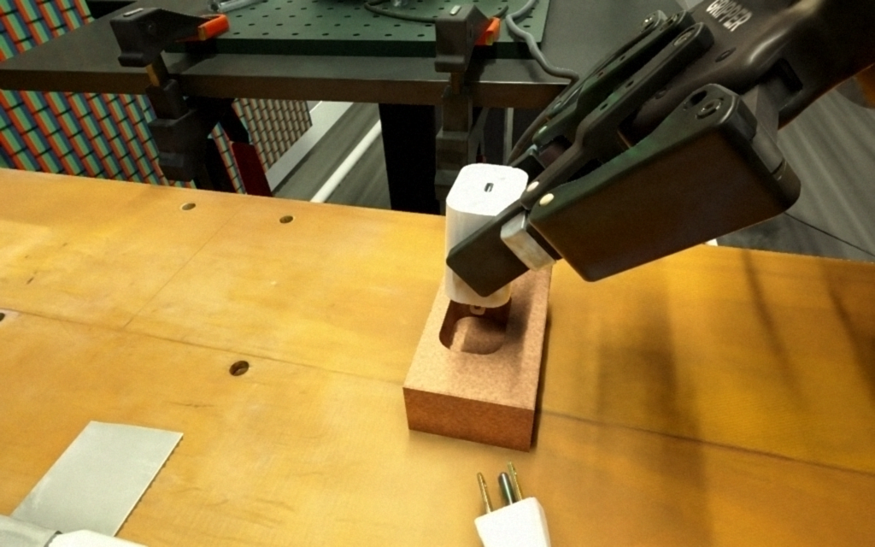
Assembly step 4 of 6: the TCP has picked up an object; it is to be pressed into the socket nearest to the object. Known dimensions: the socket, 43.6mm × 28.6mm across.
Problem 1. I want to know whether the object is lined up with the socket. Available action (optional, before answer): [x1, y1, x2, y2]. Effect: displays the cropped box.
[340, 80, 600, 340]
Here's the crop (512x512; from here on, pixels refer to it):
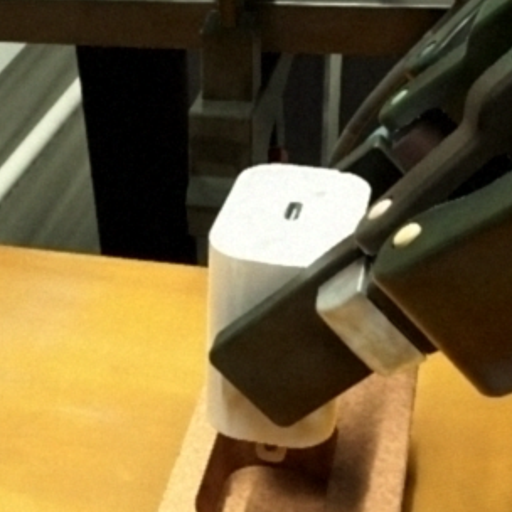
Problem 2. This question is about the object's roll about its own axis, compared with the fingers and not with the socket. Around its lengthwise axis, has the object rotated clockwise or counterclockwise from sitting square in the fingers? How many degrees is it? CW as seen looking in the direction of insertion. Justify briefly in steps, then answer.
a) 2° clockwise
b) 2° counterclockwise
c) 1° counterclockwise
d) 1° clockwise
Across its leading end, its midline runs from [262, 439] to [288, 444]
Square in the fingers, that would run from [262, 439] to [288, 443]
So it's rolled about 2° clockwise
Answer: a
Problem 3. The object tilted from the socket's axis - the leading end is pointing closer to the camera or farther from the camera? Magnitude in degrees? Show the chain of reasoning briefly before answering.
Leading end at [275, 441]
50 mm back along its center line: [290, 245]
If it were straight, that would be at [276, 255]
The difference has a component of 11.2 px farther from the camera
At about 2.79 px/mm, that's 11.2 / 2.79 = 4.0 mm
Its top leans asin(4.0 / 50) = 5° that way, so its leading end points closer to the camera
Answer: 5° closer
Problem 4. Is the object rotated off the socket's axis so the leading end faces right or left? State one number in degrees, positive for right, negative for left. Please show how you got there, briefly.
Leading end at [275, 441]
50 mm back along its center line: [290, 245]
If it were straight, that would be at [276, 255]
The difference has a component of 14.2 px right
At about 5.11 px/mm, that's 14.2 / 5.11 = 2.8 mm
Its top leans asin(2.8 / 50) = 3° that way, so its leading end points left
Answer: -3
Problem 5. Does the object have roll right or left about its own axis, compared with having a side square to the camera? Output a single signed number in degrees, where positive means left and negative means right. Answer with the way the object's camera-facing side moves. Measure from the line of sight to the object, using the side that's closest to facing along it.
8
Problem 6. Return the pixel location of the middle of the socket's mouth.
[268, 466]
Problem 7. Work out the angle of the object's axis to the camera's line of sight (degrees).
51
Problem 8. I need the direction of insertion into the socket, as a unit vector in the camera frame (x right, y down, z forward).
[0.05, 0.76, 0.64]
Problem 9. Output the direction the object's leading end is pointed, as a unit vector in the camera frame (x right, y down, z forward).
[-0.01, 0.81, 0.58]
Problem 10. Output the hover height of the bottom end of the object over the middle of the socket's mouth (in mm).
7.9
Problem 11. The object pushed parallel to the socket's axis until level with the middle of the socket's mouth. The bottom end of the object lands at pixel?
[275, 466]
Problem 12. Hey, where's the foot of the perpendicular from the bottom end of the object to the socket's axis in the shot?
[268, 441]
